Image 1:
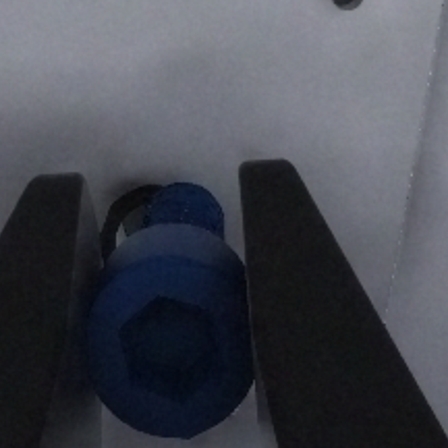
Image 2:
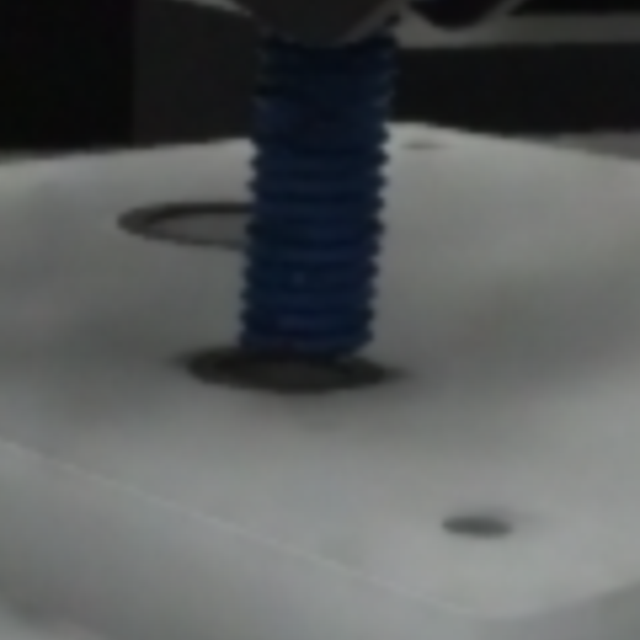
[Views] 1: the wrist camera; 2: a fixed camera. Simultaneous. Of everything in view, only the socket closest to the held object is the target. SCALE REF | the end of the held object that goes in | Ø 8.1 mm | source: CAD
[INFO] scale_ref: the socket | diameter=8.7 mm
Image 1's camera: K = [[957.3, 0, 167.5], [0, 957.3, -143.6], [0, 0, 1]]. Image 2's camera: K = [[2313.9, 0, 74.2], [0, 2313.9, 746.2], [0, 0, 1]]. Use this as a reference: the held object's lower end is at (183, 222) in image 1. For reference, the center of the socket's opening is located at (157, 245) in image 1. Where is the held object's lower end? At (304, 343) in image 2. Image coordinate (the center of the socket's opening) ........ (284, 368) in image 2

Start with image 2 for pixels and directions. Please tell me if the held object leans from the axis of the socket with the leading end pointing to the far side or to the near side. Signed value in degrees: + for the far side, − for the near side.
-1
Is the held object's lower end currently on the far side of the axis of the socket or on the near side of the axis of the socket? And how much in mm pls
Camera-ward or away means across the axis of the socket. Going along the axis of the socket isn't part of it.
near side, 4.1 mm
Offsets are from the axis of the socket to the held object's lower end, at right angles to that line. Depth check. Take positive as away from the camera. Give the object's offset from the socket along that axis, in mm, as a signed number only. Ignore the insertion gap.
-4.1
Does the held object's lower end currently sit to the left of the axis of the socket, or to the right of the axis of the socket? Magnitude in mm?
right, 1.1 mm
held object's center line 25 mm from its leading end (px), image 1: (171, 329)
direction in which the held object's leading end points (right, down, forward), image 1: [0.05, 0.06, 1.00]
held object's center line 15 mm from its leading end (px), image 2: (324, 82)
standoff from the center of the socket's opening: 2.5 mm
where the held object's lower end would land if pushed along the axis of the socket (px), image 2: (301, 384)
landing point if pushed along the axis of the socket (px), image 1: (184, 213)
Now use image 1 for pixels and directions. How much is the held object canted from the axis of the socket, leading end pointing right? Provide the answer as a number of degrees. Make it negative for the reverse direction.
1
